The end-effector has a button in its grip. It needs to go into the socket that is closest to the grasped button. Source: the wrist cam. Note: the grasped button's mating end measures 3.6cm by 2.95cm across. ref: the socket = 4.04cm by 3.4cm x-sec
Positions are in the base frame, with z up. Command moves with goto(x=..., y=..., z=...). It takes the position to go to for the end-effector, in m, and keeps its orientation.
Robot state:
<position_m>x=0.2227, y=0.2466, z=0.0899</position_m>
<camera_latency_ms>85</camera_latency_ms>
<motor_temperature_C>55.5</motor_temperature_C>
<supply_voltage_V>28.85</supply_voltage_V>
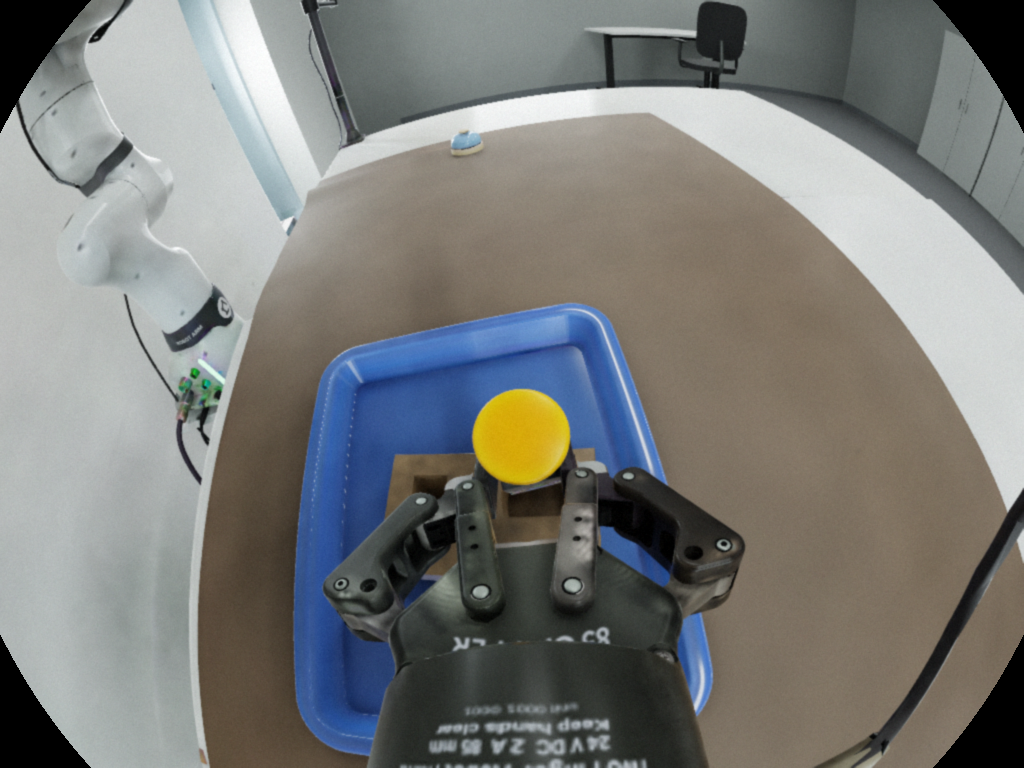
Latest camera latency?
85 ms
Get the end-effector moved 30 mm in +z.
goto(x=0.2227, y=0.2466, z=0.1199)
